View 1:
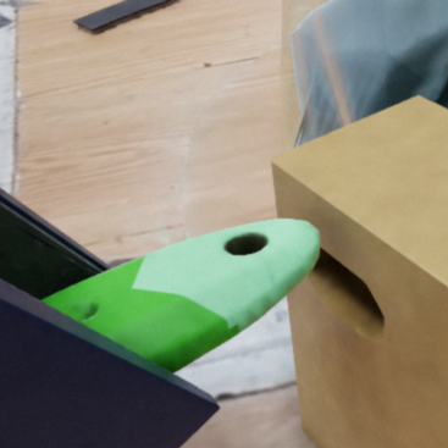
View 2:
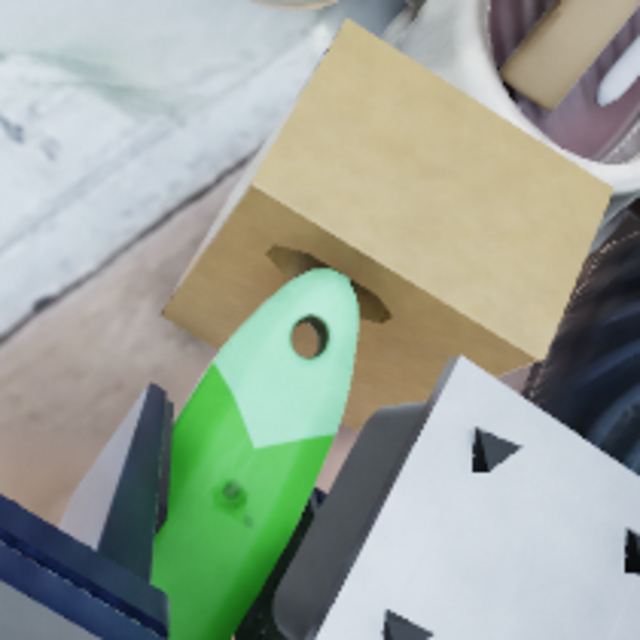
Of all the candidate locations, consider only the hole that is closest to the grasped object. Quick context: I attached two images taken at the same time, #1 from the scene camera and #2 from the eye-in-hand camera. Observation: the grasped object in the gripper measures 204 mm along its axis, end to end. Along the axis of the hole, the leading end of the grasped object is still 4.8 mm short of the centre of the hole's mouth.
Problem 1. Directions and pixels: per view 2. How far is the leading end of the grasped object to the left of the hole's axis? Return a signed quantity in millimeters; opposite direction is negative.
-0.4
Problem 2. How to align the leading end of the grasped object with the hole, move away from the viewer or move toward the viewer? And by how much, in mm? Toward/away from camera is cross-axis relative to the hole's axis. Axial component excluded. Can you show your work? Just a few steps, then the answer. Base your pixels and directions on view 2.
View 2: leading end at [336, 275], hole at [329, 285]
View 1: leading end at [314, 233], hole at [341, 292]
Let g be the gap along the axis, d the offset away from view 2's camera, and s the offset to the right in view 2
s ≈ 0.4 mm
In view 2 it looks -2.4 mm out along the axis: 0.92 g + 0.4 d = -2.4
In view 1 it looks -13.4 mm across the axis (down is positive): 0.8 d + 0.61 s = -13.4
Solving: g = 4.8 mm, d = -17.1 mm
Final answer: 17.1 mm away
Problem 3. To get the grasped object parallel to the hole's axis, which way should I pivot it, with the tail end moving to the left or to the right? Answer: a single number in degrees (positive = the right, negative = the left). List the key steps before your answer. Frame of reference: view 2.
Leading end at [336, 275]
50 mm back along its center line: [217, 505]
If it were straight, that would be at [217, 505]
The difference has a component of 0.2 px to the right
At about 5.69 px/mm, that's 0.2 / 5.69 = 0.0 mm
Its tail end leans asin(0.0 / 50) = 0° that way
Final answer: 0
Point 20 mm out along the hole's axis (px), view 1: [268, 331]
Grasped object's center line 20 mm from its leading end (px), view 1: [231, 274]
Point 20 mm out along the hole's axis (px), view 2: [287, 364]
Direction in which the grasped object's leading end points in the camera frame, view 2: [0.45, -0.82, 0.37]
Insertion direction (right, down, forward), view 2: [0.45, -0.81, 0.37]
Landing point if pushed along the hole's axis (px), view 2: [347, 255]
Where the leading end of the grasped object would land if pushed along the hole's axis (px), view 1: [333, 224]
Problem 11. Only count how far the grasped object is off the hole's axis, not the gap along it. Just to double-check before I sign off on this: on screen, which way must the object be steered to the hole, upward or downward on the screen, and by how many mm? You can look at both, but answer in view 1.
Downward, 14.0 mm
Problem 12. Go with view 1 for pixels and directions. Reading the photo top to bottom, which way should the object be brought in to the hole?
Toward the bottom
